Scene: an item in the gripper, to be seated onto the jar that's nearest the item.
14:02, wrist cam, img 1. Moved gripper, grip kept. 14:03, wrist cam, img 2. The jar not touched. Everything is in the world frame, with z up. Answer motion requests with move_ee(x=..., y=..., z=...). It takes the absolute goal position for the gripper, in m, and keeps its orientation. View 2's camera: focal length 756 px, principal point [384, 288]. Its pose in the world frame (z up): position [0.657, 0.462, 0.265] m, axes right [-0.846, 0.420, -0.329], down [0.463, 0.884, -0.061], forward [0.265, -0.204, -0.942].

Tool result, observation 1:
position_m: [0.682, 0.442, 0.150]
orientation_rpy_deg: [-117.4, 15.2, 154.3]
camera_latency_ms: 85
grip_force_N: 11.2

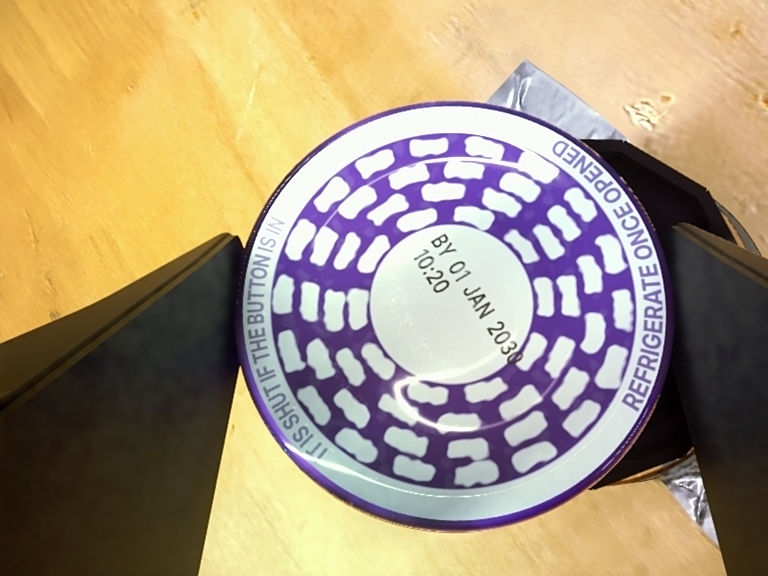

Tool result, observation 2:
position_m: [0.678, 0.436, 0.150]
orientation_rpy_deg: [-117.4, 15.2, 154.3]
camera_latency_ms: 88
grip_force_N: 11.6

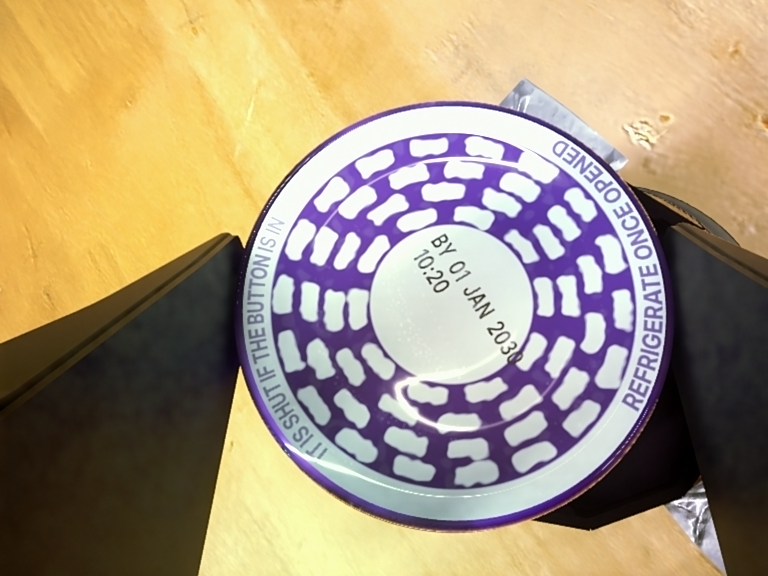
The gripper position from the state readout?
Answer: [0.678, 0.436, 0.150]
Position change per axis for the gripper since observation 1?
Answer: [-0.004, -0.006, 0.000]
